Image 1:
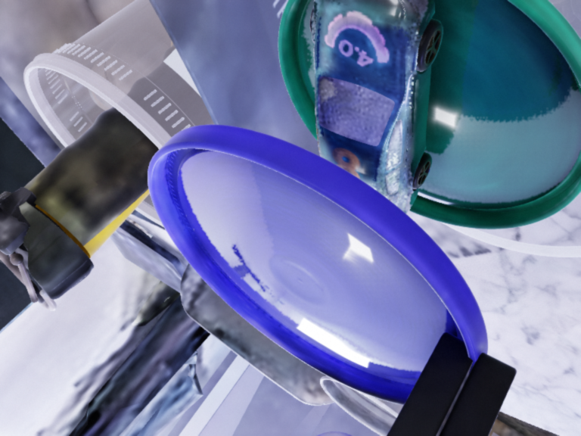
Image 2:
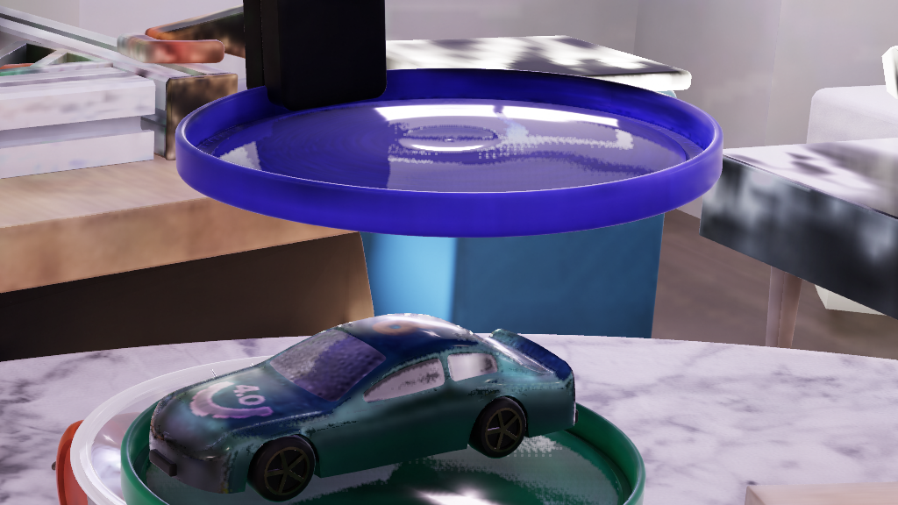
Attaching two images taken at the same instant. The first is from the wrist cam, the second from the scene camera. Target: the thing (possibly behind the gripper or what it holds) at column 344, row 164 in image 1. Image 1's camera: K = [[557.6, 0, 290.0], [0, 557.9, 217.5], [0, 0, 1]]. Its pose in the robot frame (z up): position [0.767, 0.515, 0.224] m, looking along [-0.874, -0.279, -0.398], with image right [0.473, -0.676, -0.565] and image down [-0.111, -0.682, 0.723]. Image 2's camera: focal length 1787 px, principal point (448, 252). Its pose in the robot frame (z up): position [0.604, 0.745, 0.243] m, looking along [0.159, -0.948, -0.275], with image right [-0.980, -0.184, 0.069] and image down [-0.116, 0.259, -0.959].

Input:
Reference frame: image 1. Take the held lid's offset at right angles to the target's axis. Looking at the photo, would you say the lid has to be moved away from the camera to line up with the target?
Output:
No
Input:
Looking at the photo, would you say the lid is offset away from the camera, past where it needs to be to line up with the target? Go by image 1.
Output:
Yes
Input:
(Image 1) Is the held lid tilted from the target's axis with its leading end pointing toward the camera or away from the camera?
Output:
Away
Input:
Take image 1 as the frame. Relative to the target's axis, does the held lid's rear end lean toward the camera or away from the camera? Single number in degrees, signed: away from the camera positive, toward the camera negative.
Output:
-4
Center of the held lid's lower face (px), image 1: (309, 267)
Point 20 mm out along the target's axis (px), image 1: (299, 223)
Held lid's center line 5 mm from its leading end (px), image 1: (297, 283)
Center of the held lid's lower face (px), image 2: (448, 164)
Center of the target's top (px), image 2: (408, 326)
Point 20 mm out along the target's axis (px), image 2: (416, 205)
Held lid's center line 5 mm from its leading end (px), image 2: (448, 134)
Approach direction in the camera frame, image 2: [-0.07, 0.96, 0.27]
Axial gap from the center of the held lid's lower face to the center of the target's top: 24.8 mm
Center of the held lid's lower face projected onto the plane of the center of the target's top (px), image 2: (438, 310)
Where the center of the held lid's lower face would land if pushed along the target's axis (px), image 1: (363, 193)
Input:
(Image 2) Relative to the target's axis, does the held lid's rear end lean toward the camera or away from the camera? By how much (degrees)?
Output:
Toward, 1°
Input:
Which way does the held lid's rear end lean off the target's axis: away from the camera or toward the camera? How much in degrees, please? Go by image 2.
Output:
Toward, 1°
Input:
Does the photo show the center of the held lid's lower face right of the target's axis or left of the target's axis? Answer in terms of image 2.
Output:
Right
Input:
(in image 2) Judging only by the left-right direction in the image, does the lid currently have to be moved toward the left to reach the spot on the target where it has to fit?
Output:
Yes
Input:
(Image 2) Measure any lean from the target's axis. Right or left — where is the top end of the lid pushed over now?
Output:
It is pushed over to the left.
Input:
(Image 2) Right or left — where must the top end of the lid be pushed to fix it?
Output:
It must be pushed to the right.
